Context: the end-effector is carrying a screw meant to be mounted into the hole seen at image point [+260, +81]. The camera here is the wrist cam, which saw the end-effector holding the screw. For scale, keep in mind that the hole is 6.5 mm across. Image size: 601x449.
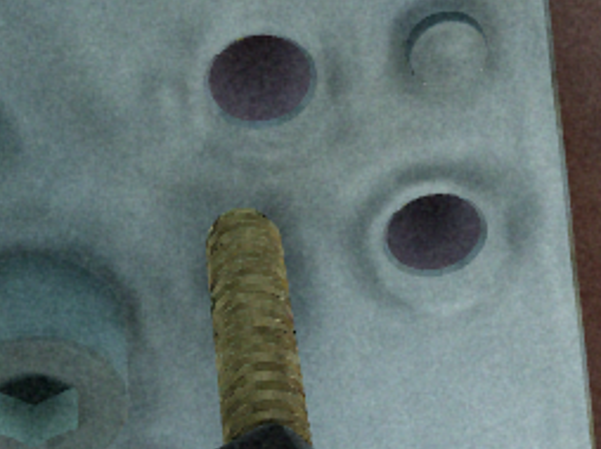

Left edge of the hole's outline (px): (209, 90)
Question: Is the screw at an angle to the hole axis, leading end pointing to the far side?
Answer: Yes
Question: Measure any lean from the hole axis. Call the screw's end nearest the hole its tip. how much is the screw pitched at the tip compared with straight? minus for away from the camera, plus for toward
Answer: -2°
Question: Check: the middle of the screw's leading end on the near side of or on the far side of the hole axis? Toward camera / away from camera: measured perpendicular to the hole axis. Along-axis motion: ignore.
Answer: Far side
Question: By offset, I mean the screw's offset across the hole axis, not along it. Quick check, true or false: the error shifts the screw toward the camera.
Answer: False
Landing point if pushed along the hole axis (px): (237, 196)
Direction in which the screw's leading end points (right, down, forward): [-0.08, -0.53, 0.84]
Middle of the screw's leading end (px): (242, 229)
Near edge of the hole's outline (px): (253, 38)
